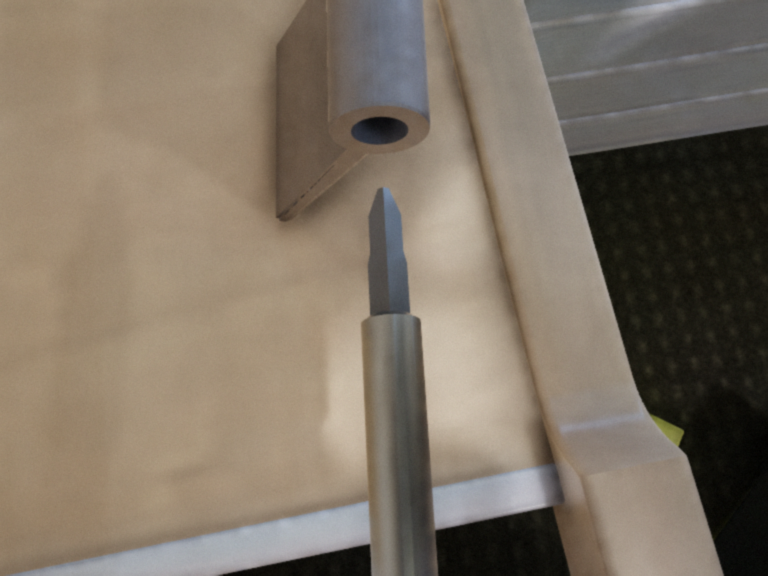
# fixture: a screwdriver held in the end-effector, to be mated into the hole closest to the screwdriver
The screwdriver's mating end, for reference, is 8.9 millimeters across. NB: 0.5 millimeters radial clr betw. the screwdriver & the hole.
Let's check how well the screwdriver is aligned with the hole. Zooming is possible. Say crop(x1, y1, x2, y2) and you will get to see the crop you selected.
crop(180, 40, 600, 460)
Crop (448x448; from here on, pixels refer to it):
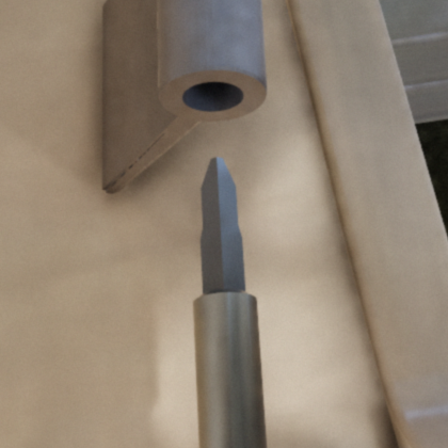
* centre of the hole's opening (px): [213, 97]
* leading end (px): [216, 159]
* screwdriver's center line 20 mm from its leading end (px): [224, 290]
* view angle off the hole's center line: 62°
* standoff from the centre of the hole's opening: 14.4 mm
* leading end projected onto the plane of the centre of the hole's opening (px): [213, 72]
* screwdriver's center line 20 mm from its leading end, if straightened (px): [222, 291]
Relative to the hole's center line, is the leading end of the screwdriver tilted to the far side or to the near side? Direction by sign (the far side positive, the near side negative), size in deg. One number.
2
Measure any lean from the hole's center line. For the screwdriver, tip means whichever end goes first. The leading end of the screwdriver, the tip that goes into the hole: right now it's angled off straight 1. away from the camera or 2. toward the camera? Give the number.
1
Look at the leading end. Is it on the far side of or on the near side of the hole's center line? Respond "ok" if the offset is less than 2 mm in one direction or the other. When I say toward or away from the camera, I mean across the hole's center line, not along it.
near side
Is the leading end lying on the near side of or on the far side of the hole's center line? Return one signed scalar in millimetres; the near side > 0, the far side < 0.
7.8
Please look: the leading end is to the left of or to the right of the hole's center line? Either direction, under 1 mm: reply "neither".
neither
